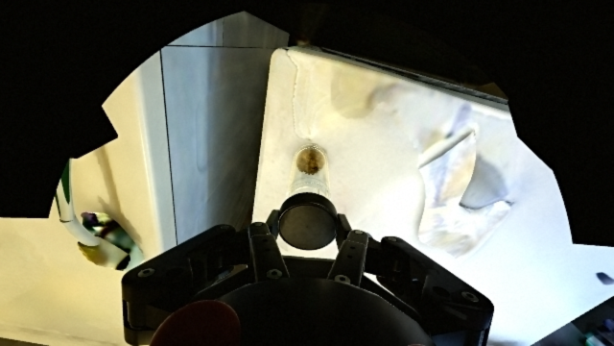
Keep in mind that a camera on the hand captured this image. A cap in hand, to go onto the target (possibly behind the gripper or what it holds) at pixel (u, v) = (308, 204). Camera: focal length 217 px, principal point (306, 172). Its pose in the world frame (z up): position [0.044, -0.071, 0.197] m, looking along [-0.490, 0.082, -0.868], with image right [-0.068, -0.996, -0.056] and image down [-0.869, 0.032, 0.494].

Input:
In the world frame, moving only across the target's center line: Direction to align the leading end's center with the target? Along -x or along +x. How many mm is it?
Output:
-x, 11.2 mm

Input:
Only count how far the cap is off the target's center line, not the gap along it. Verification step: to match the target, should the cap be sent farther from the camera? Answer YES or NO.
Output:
YES

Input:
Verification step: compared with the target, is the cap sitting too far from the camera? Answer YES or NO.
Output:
NO

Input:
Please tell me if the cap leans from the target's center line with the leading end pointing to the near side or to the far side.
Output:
Far side

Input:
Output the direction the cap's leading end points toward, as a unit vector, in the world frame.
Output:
[-0.05, 0.02, -1.00]

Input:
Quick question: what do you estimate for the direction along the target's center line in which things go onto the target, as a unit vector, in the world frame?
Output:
[0.00, 0.00, -1.00]

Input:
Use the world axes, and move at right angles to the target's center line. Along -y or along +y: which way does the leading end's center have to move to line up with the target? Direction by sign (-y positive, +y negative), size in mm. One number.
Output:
-2.4
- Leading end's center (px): (308, 216)
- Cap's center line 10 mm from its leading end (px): (307, 224)
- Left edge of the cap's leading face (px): (279, 214)
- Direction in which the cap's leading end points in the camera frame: [0.04, -0.45, 0.89]
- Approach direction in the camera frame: [0.06, -0.49, 0.87]
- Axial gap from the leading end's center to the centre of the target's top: 31.7 mm
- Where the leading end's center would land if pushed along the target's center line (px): (309, 195)
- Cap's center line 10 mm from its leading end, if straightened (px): (307, 225)
